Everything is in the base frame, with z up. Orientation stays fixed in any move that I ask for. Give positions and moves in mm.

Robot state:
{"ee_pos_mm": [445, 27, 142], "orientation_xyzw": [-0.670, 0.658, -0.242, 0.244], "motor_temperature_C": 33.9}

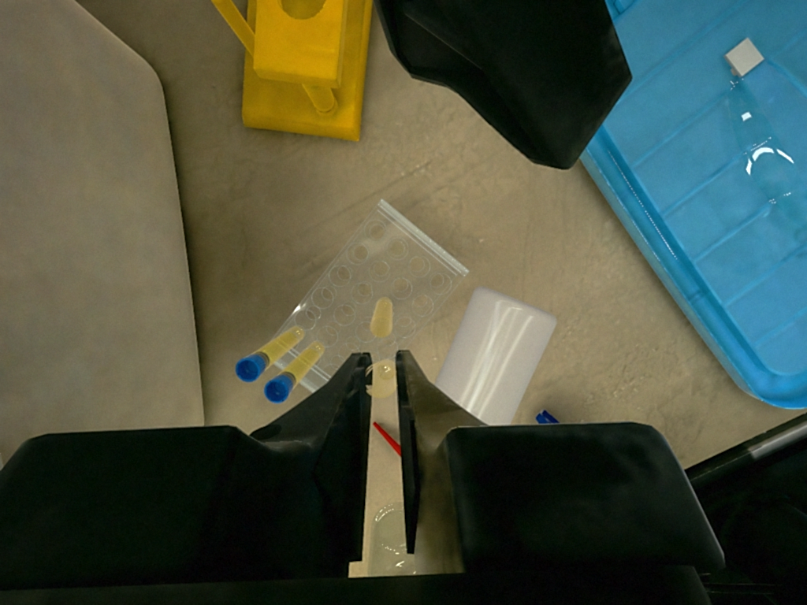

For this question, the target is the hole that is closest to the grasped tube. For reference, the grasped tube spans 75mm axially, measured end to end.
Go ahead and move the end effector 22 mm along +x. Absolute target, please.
[467, 27, 142]
